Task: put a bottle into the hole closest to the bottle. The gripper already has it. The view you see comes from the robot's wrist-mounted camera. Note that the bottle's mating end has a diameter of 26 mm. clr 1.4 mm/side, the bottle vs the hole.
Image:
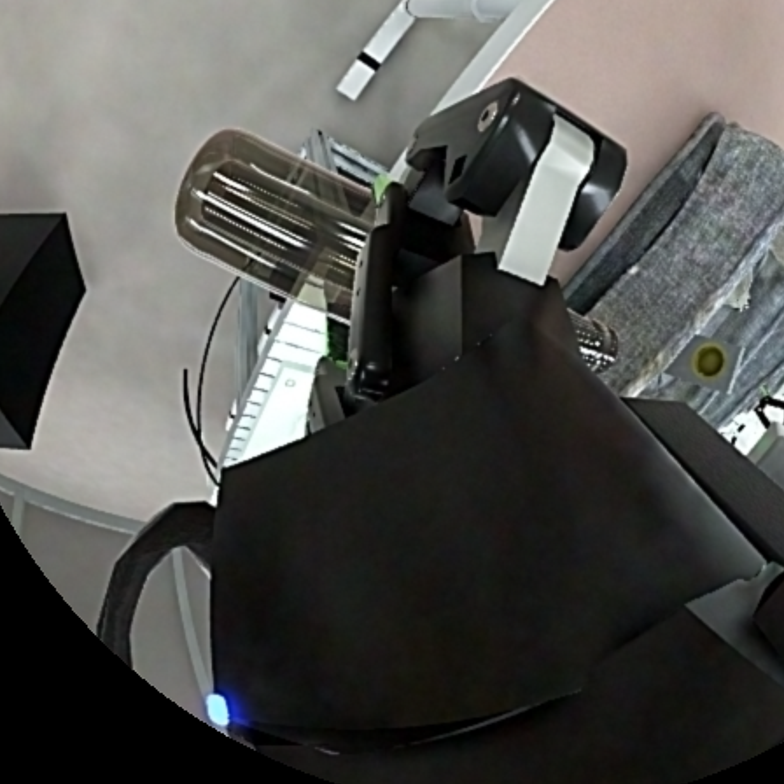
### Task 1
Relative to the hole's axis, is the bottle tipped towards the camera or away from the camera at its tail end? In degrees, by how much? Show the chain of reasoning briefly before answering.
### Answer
Leading end at (603, 351)
50 mm back along its center line: (519, 321)
If it were straight, that would be at (542, 339)
The difference has a component of 32.1 px away from the camera
At about 1.78 px/mm, that's 32.1 / 1.78 = 18.0 mm
Its tail end leans asin(18.0 / 50) = 21° that way, so its leading end points towards the camera
Final answer: Away, 21°
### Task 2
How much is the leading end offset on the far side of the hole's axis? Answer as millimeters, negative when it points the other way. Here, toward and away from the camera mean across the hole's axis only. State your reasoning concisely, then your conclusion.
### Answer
Leading end at (603, 351), hole at (709, 361)
Gap along the axis ≈ 199.8 mm
Pushed straight in, it lands at (707, 368)
Its miss has a component of 0.0 px away from the camera
Scale that way ≈ 1.0 px/mm
Offset = 0.0 / 1.0 = 0.0 mm
Final answer: 0.0
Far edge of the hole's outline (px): (695, 358)
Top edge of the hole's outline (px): (712, 346)
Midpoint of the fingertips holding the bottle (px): (372, 250)
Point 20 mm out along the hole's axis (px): (703, 360)
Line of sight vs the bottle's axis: 52°
